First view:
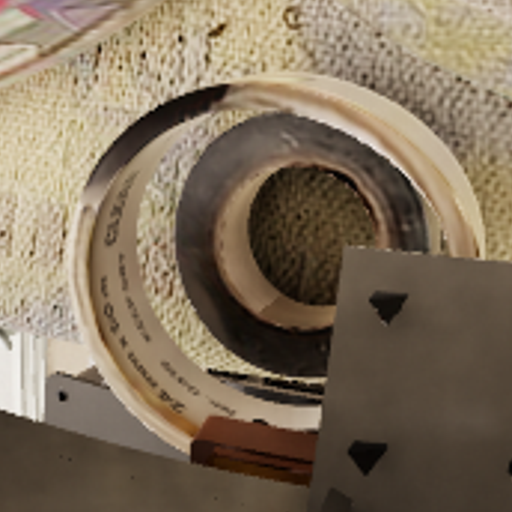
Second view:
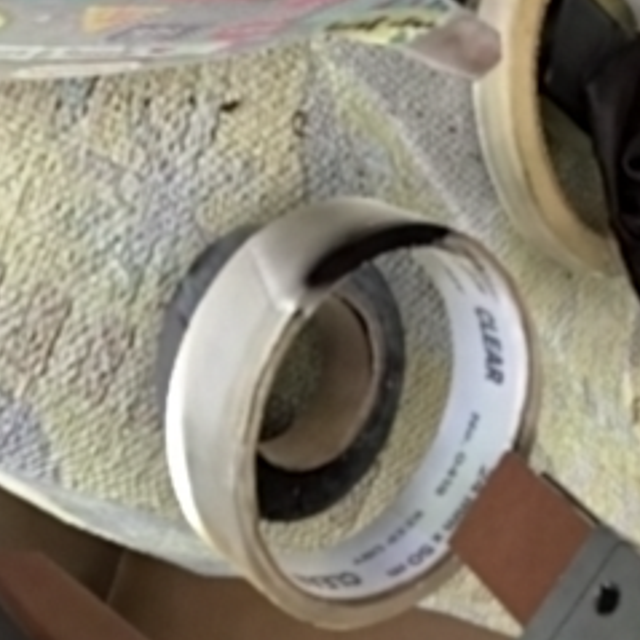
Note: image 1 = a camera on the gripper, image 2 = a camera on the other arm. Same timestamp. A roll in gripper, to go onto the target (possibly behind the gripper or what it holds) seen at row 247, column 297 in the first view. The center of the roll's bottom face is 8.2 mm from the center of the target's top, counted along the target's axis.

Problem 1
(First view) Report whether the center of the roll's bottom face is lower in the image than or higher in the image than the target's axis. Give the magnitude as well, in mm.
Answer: Lower, 0.8 mm
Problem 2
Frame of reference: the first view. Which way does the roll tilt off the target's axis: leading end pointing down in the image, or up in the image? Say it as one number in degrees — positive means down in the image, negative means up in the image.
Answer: -6
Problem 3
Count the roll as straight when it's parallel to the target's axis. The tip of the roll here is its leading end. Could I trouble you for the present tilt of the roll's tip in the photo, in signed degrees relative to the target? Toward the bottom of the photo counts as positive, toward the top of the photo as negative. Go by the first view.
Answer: -6°
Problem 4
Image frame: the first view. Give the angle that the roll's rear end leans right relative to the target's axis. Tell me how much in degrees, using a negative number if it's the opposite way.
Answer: 0
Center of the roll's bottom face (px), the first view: (292, 255)
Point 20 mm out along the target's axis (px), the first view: (277, 260)
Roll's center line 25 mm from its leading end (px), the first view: (265, 286)
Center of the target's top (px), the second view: (309, 380)
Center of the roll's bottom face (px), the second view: (331, 391)
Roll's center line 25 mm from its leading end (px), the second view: (396, 426)
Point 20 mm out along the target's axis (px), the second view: (362, 397)
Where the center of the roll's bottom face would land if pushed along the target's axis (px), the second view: (310, 384)
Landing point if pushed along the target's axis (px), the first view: (299, 250)
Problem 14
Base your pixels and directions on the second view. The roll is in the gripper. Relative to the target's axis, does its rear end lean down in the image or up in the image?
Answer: Down
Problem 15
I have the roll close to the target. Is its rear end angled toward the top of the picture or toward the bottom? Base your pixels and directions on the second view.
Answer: Bottom
